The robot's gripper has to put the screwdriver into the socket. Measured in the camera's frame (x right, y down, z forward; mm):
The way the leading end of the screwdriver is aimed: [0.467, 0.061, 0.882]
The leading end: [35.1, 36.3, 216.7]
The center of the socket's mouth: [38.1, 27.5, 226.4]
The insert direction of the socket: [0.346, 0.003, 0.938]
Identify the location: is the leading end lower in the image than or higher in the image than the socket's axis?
Lower
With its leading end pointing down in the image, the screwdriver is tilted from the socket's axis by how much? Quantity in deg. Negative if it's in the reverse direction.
3
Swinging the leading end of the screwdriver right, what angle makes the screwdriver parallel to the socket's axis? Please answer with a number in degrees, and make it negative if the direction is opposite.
-8
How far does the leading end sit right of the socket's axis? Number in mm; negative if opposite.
0.6
